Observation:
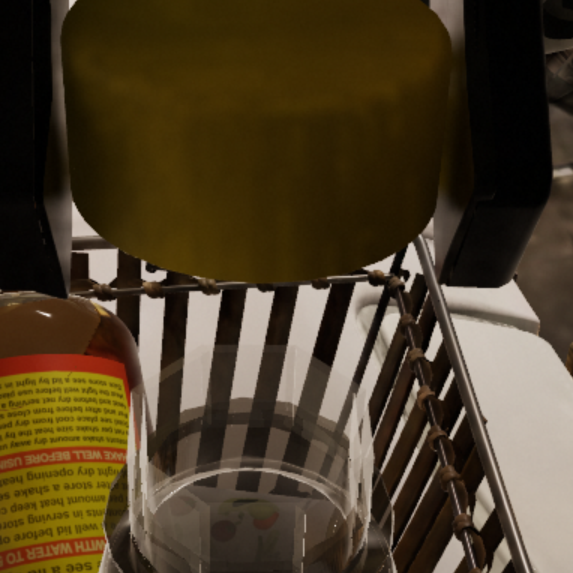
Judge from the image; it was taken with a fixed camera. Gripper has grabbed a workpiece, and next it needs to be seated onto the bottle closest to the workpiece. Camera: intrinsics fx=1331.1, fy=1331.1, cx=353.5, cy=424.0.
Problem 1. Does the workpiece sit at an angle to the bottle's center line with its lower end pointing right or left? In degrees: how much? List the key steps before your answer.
Lower end at (255, 185)
10 mm back along its center line: (257, 86)
If it were straight, that would be at (256, 90)
The difference has a component of 1.0 px right
At about 11.19 px/mm, that's 1.0 / 11.19 = 0.1 mm
Its top leans asin(0.1 / 10) = 1° that way, so its lower end points left
So: 1 deg left

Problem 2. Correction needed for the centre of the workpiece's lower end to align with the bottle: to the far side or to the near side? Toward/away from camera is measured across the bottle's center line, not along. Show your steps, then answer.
Lower end at (255, 185), bottle at (250, 422)
Gap along the axis ≈ 32.8 mm
Pushed straight on, it lands at (254, 431)
Its miss has a component of 9.7 px to the near side
Scale that way ≈ 6.23 px/mm
Offset = 9.7 / 6.23 = 1.6 mm
So: far side

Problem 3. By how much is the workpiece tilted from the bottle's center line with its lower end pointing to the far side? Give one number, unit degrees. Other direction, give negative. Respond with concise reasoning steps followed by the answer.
If it were straight, the workpiece would be seen about 56° from end-on
It's seen about 61° from end-on
Its top leans 61 - 56 = 5° to the far side, so its lower end points to the near side
So: -5
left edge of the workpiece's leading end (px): (70, 180)
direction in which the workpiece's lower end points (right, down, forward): [-0.06, 0.77, 0.63]
